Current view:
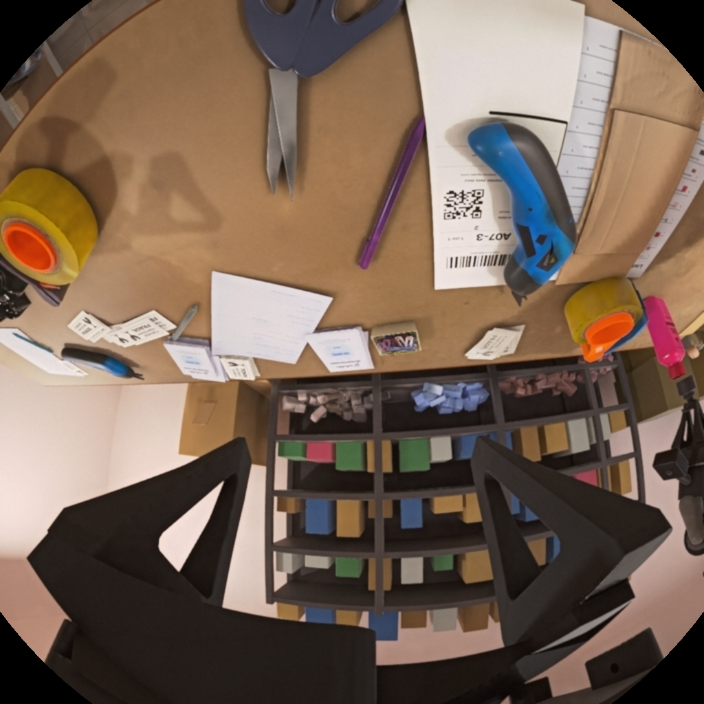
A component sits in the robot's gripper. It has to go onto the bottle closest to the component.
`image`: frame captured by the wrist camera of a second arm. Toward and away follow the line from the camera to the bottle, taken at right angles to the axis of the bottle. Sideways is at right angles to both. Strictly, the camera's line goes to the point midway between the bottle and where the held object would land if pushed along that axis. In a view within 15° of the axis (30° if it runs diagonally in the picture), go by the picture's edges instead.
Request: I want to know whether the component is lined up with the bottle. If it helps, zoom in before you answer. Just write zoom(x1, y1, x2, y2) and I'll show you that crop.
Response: zoom(604, 350, 704, 450)
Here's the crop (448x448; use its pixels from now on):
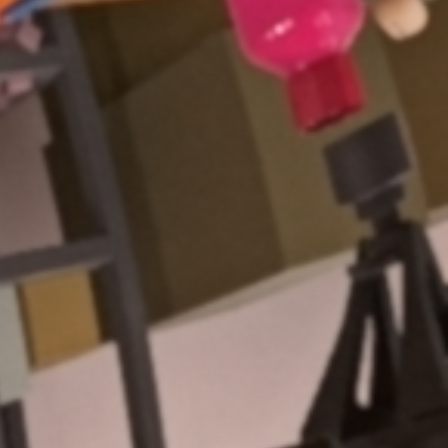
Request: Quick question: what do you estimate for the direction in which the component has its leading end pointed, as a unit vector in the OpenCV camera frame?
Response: [-0.09, -0.90, 0.42]
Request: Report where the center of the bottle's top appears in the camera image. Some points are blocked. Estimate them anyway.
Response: [332, 119]
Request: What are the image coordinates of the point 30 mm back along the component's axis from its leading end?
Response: [383, 211]
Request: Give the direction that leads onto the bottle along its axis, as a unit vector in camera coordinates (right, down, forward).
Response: [0.00, -0.91, 0.42]
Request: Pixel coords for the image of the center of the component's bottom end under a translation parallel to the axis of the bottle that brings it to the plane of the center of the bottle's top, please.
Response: [354, 115]
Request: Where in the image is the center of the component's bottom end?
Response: [358, 130]
